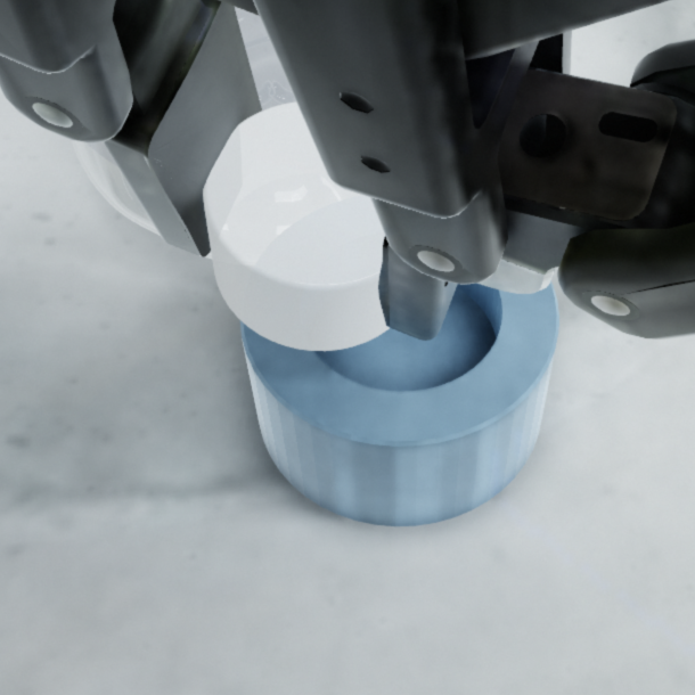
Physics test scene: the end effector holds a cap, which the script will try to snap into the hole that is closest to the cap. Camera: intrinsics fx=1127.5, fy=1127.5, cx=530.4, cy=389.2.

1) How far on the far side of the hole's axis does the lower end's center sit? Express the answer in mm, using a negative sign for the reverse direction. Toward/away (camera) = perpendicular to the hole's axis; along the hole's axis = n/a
2.1
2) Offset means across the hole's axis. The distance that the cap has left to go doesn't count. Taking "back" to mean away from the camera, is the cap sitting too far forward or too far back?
too far back
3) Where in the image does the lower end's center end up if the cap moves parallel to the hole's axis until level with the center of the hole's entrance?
(323, 299)
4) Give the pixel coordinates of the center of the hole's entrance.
(402, 307)
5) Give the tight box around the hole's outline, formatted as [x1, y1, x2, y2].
[299, 230, 501, 391]
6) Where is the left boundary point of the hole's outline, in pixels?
(299, 311)
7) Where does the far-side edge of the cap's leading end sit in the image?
(317, 173)
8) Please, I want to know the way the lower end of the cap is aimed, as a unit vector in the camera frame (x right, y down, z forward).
[-0.17, 0.41, 0.90]
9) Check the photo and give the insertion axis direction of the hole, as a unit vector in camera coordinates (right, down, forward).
[-0.09, 0.55, 0.83]
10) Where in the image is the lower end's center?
(319, 258)
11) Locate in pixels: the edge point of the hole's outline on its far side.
(396, 230)
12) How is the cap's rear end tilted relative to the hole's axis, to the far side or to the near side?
near side
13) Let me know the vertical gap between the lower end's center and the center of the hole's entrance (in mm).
9.4
